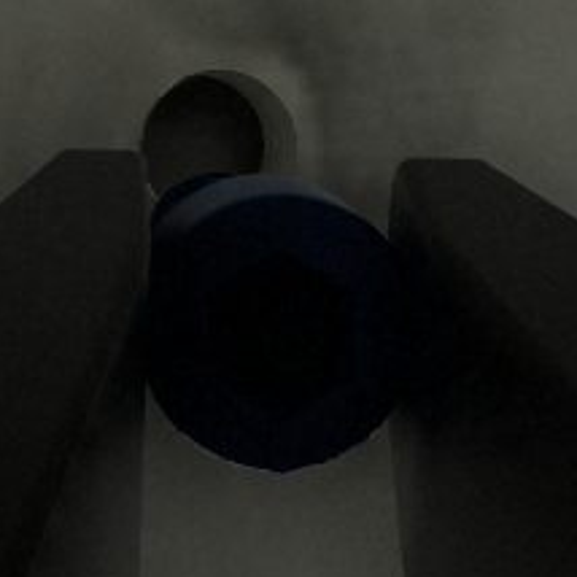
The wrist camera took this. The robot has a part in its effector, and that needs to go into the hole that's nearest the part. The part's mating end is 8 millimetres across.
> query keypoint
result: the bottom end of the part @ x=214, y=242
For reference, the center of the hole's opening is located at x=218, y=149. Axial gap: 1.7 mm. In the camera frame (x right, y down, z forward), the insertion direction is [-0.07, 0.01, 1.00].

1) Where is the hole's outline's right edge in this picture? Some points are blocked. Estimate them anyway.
x=296, y=149
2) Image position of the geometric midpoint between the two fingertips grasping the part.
x=238, y=259
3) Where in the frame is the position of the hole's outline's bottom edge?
x=218, y=228
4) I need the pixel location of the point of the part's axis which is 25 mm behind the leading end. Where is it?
x=272, y=322
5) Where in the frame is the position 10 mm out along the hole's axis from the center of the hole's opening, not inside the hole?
x=240, y=153
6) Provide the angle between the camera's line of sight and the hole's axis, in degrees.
6.6 deg
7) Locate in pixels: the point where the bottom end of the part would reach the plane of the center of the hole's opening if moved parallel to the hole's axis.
x=210, y=241
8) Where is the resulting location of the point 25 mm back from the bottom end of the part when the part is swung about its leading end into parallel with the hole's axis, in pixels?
x=275, y=274
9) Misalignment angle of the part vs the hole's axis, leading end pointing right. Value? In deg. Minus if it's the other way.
0.3
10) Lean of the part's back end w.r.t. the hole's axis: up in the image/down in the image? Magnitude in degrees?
Down, 5.0 deg
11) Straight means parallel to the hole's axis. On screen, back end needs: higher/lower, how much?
Higher, 5.0°
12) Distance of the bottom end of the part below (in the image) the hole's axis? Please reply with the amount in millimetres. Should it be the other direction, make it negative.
5.2
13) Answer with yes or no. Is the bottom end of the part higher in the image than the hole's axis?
No
